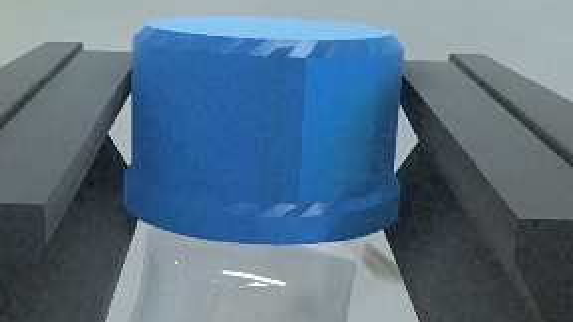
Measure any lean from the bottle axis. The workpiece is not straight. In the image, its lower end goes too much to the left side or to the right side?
right
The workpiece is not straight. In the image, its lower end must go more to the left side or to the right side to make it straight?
left
